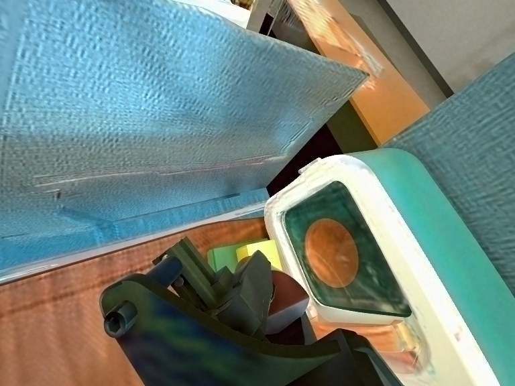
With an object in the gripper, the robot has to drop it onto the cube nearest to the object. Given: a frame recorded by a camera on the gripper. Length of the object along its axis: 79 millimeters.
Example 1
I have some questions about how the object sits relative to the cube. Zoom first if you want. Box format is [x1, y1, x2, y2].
[190, 190, 360, 360]
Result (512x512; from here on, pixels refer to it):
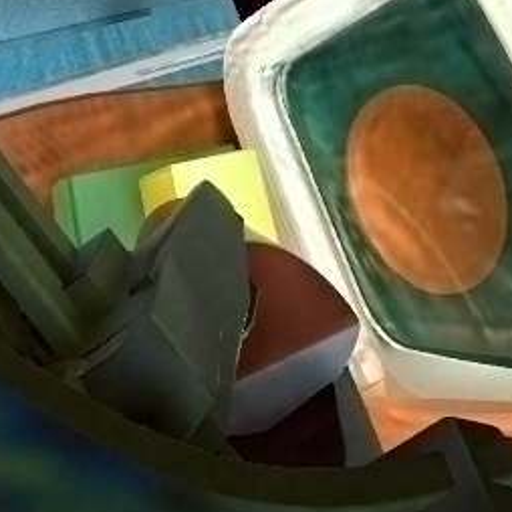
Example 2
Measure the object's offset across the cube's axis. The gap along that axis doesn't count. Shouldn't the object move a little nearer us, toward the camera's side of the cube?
No
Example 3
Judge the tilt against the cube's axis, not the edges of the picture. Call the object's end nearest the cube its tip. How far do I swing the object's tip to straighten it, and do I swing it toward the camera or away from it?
14°, toward the camera
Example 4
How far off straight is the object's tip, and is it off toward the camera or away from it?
14°, away from the camera
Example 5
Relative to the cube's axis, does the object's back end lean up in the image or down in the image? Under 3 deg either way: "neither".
down
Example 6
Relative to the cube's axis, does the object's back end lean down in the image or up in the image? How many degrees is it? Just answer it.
down, 10 deg
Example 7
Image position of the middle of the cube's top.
(226, 206)
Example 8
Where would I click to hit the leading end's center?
(185, 249)
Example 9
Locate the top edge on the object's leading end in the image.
(180, 197)
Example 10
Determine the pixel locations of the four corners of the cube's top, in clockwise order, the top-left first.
(169, 164), (255, 146), (281, 248), (192, 276)
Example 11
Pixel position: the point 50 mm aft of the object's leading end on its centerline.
(230, 304)
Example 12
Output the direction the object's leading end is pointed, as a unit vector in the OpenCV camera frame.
[-0.20, 0.19, 0.96]
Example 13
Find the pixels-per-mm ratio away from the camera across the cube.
3.1
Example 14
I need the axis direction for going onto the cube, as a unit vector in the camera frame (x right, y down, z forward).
[-0.40, 0.37, 0.84]
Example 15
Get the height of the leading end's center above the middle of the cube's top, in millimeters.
4.6 mm
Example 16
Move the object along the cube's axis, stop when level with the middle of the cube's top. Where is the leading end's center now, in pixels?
(178, 250)
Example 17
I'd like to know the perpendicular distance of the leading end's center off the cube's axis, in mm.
18.8 mm
